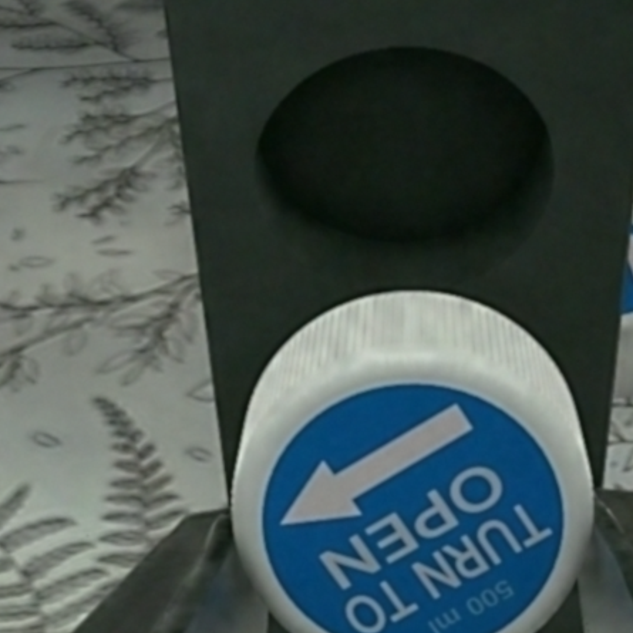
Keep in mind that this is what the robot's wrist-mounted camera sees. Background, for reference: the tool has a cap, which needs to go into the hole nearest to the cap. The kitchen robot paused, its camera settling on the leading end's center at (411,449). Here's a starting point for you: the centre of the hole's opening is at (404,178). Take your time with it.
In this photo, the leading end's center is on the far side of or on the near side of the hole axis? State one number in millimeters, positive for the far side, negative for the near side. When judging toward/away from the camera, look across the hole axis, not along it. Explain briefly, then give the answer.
Leading end at (411,449), hole at (404,178)
Gap along the axis ≈ 37.0 mm
Pushed straight in, it lands at (400,200)
Its miss has a component of 21.9 px to the far side
Scale that way ≈ 7.74 px/mm
Offset = 21.9 / 7.74 = 2.8 mm
Answer: 2.8
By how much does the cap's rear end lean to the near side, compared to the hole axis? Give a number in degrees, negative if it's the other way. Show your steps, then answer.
If it were straight, the cap would be seen about 45° from end-on
It's seen about 23° from end-on
Its rear end leans 45 - 23 = 22° to the near side, so its leading end points to the far side
Answer: 22
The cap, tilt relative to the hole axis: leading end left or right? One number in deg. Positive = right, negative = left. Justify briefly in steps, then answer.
Leading end at (411,449)
10 mm back along its center line: (412,496)
If it were straight, that would be at (415,533)
The difference has a component of 1.2 px left
At about 11.78 px/mm, that's 1.2 / 11.78 = 0.1 mm
Its rear end leans asin(0.1 / 10) = 1° that way, so its leading end points right
Answer: 1
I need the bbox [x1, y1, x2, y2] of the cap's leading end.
[244, 289, 578, 598]
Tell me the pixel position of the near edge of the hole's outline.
(398,46)
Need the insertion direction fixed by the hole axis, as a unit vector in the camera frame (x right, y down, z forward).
[-0.03, -0.71, 0.70]
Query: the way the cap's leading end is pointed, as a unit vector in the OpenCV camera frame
[0.00, -0.39, 0.92]
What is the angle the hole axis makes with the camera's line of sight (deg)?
36
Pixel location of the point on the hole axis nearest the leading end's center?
(416,427)
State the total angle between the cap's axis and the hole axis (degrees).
22
